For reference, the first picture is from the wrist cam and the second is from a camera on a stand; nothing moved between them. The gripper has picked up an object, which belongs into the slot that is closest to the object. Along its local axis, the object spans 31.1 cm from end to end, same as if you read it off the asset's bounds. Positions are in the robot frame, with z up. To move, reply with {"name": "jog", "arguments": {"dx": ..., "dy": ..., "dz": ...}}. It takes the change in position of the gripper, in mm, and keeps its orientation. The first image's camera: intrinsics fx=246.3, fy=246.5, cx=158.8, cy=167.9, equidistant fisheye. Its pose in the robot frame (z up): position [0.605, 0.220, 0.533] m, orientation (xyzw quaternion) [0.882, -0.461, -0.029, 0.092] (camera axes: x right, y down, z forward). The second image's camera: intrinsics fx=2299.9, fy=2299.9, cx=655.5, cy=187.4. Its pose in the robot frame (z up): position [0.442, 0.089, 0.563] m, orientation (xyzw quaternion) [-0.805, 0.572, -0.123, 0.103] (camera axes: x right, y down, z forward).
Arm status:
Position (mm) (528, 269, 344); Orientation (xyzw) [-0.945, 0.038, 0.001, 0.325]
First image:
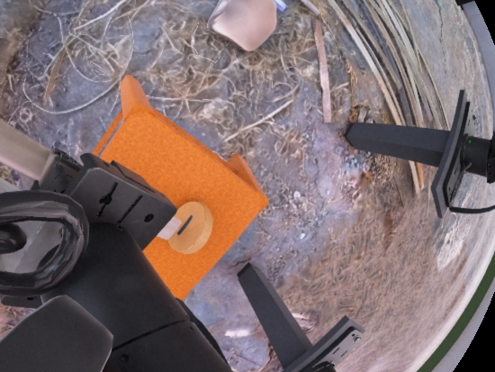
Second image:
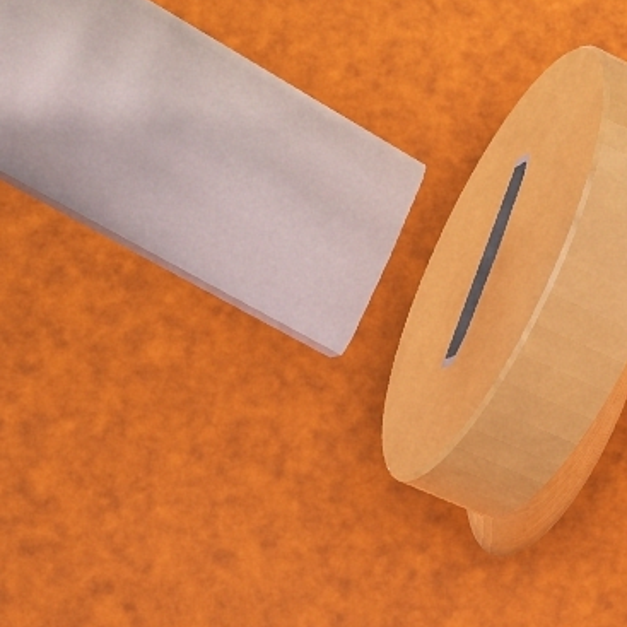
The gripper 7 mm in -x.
{"name": "jog", "arguments": {"dx": -7, "dy": 0, "dz": 0}}
